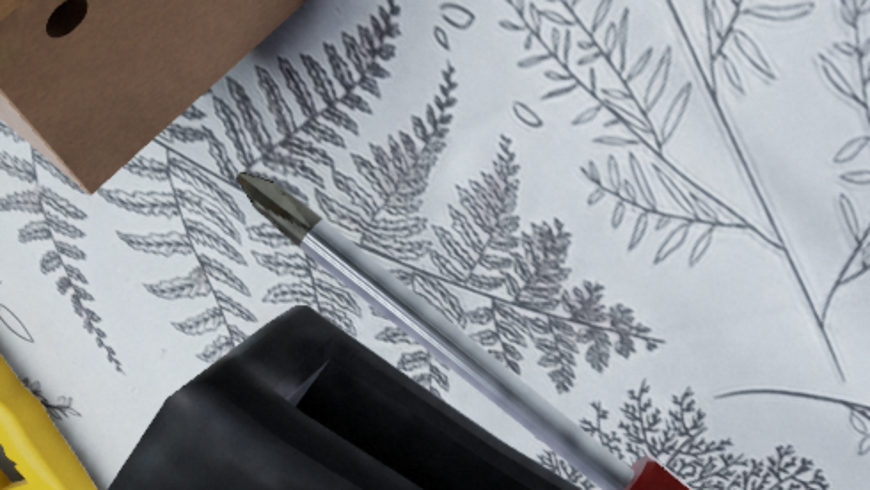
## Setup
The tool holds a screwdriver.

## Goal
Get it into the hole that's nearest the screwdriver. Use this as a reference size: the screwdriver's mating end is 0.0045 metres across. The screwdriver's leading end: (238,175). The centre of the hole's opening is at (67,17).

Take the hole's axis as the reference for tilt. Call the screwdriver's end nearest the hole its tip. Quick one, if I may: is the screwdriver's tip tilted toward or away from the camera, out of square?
Toward
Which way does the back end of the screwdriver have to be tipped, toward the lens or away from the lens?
Toward the lens
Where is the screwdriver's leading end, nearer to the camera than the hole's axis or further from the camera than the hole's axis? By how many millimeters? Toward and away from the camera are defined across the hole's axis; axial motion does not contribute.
further, 0.5 mm
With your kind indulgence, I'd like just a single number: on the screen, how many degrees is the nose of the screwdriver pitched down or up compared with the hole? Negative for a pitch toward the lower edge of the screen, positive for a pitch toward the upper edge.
-3°
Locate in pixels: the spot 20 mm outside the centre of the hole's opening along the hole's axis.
(217,151)
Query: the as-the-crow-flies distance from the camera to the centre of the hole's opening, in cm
14.7 cm
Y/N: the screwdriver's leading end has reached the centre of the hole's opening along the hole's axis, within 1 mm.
no
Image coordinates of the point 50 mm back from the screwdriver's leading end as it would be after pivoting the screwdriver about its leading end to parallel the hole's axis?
(564,465)
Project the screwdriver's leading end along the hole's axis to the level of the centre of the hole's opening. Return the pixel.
(66,21)
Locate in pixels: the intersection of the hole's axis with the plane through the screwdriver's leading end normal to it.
(240,171)
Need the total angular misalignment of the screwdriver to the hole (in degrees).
5°
